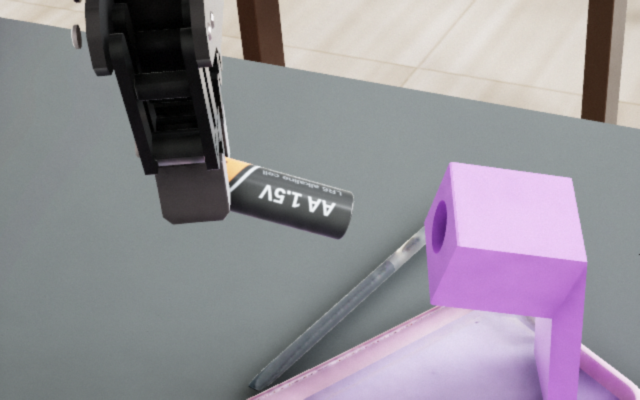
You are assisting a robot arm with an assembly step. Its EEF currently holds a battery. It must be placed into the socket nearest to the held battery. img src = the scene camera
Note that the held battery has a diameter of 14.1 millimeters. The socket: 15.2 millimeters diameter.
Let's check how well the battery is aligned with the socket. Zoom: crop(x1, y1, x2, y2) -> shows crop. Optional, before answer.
crop(250, 20, 630, 400)
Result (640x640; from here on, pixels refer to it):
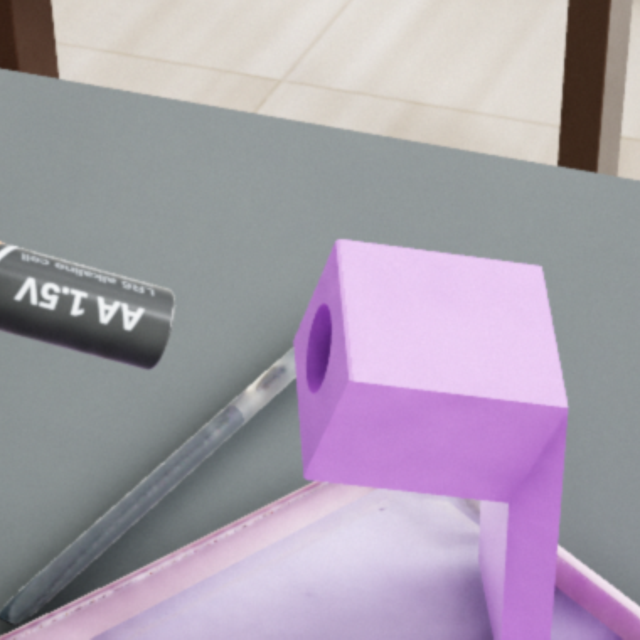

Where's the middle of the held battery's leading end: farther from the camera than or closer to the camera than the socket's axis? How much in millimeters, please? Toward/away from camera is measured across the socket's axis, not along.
6.6 mm farther

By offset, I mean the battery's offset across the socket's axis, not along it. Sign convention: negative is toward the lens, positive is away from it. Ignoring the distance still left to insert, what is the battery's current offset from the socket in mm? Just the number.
6.6

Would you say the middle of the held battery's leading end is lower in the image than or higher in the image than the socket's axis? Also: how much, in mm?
0.3 mm lower

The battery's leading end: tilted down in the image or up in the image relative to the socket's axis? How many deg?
7.8 degrees down

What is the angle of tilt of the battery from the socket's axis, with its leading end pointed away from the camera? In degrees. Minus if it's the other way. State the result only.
5.9

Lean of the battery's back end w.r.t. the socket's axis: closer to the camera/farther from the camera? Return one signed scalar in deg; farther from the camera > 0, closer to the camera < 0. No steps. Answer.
-5.9

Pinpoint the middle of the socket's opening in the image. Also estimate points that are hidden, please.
(318, 348)

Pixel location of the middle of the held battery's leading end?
(162, 330)

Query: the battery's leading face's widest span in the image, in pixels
84

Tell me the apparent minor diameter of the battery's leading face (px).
23

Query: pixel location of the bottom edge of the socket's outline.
(313, 393)

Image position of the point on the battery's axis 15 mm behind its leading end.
(78, 307)

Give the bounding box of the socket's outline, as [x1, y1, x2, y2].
[306, 303, 331, 393]

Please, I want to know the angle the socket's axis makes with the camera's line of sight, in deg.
75.5

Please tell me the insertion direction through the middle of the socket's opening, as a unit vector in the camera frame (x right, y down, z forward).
[0.98, 0.13, 0.15]

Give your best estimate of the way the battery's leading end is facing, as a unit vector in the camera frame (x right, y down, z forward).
[0.94, 0.26, 0.24]

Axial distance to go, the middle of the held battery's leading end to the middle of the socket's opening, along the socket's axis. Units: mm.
25.5 mm

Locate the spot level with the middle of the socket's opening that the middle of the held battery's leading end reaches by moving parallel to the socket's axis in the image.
(308, 349)

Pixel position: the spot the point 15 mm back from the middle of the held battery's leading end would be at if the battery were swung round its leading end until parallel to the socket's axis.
(74, 319)
